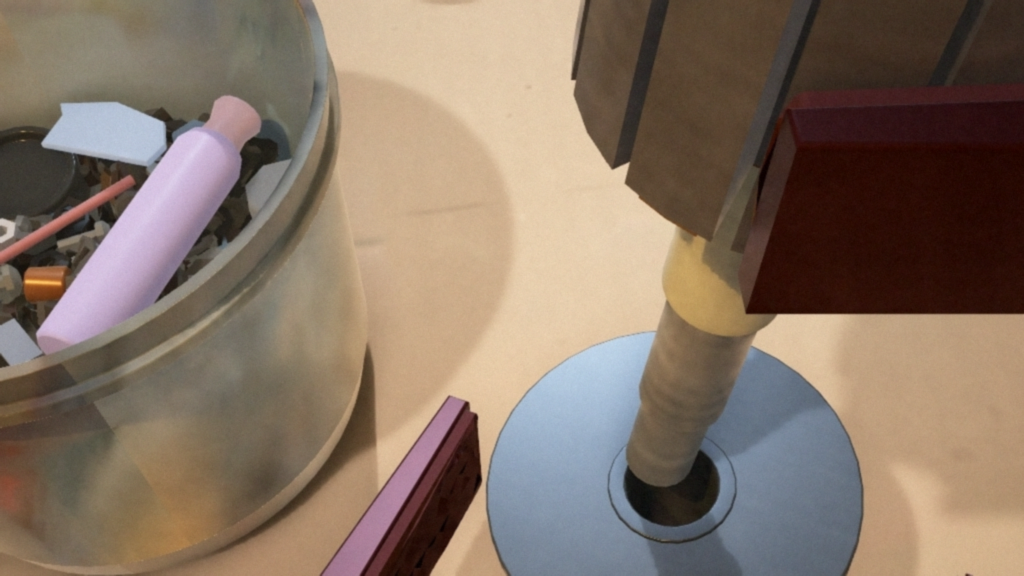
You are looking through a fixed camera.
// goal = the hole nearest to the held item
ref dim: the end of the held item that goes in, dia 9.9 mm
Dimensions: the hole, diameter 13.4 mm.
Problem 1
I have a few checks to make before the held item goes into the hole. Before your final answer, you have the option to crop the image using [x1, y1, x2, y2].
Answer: [550, 306, 820, 576]
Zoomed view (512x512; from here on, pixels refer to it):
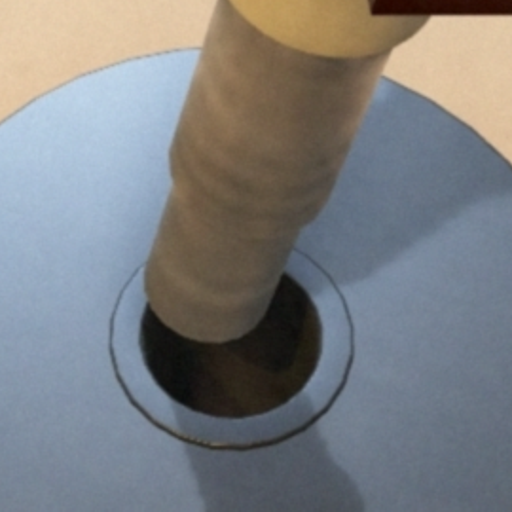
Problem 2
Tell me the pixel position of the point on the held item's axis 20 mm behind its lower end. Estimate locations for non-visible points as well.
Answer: [253, 159]
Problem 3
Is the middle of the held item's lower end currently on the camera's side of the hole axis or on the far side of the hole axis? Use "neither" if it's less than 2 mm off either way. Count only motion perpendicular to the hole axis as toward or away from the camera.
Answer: far side
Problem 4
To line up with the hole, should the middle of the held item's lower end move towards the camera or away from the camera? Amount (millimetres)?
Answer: 3 mm towards
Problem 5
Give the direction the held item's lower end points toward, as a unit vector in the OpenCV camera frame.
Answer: [-0.09, 0.57, 0.82]
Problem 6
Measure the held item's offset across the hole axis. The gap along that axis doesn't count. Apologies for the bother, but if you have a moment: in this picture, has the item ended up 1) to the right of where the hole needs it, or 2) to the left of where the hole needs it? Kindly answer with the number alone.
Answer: 2
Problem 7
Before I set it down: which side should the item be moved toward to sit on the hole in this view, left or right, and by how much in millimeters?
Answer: Right, 2 millimeters
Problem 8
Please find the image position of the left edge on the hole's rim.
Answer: [141, 336]
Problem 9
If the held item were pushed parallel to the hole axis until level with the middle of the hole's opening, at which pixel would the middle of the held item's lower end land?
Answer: [204, 301]
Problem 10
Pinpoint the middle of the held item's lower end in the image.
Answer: [204, 291]
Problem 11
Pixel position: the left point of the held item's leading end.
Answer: [140, 285]
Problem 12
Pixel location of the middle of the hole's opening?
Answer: [230, 336]
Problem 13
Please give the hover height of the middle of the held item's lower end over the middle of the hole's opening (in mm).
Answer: 2
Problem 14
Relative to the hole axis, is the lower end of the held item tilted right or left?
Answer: left
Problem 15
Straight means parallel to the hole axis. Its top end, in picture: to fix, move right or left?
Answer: left
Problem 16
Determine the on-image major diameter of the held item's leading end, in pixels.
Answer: 129
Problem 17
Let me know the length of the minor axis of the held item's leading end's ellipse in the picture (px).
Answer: 110
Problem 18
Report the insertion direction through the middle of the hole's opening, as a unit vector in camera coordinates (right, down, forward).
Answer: [0.10, 0.58, 0.81]
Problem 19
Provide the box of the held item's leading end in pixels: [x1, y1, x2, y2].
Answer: [141, 235, 267, 348]
